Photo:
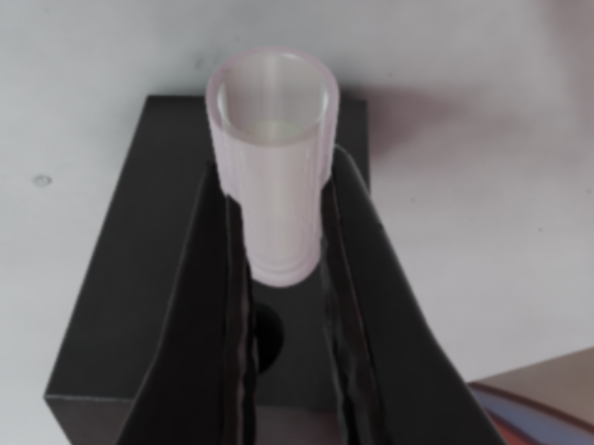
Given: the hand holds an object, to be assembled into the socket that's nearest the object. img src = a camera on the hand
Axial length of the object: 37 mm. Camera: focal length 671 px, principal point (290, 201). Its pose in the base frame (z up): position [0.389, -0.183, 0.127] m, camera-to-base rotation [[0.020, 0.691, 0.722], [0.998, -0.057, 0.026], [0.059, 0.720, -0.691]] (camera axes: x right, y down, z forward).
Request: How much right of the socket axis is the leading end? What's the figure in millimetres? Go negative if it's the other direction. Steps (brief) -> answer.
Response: Leading end at (277, 243), socket at (239, 337)
Gap along the axis ≈ 33.7 mm
Pushed straight in, it lands at (283, 354)
Its miss has a component of 42.5 px right
Scale that way ≈ 5.04 px/mm
Offset = 42.5 / 5.04 = 8.4 mm
Answer: 8.4

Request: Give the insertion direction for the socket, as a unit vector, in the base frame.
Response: [1.00, 0.00, 0.00]

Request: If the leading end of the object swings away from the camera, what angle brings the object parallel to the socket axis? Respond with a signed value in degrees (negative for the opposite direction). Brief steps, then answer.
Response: Leading end at (277, 243)
30 mm back along its center line: (273, 129)
If it were straight, that would be at (269, 92)
The difference has a component of 32.4 px towards the camera
At about 5.03 px/mm, that's 32.4 / 5.03 = 6.4 mm
Its tail end leans asin(6.4 / 30) = 12° that way, so its leading end points away from the camera
Answer: -12

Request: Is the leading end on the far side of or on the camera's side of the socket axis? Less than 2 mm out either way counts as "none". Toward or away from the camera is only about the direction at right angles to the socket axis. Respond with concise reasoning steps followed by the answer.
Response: Leading end at (277, 243), socket at (239, 337)
Gap along the axis ≈ 33.7 mm
Pushed straight in, it lands at (283, 354)
Its miss has a component of 21.9 px towards the camera
Scale that way ≈ 4.36 px/mm
Offset = 21.9 / 4.36 = 5.0 mm
Answer: camera's side
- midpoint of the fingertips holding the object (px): (274, 174)
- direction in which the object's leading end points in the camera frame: [0.00, 0.52, 0.85]
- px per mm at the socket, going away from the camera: 4.3
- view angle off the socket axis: 33°
